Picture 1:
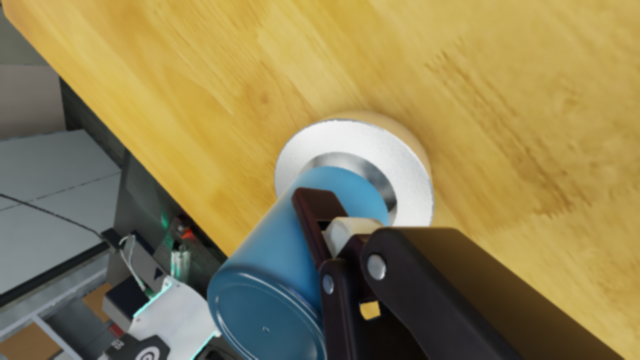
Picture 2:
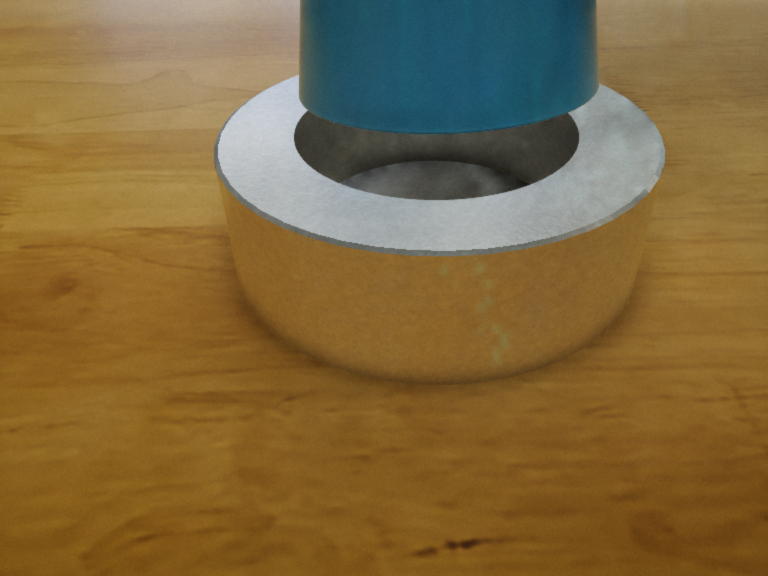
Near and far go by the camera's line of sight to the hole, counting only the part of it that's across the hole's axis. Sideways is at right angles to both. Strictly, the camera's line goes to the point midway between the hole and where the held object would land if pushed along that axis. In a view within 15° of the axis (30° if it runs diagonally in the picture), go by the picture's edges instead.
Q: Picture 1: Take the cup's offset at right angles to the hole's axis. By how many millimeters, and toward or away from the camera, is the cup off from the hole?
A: 6 mm away from the camera.

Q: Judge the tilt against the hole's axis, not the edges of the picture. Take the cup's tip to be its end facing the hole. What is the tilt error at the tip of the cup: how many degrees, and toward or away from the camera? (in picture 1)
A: 6° away from the camera

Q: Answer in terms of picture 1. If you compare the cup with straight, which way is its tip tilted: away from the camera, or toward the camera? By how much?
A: Away from the camera, 6 degrees

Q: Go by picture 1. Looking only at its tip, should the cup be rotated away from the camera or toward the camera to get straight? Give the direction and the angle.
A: Toward the camera, 6°
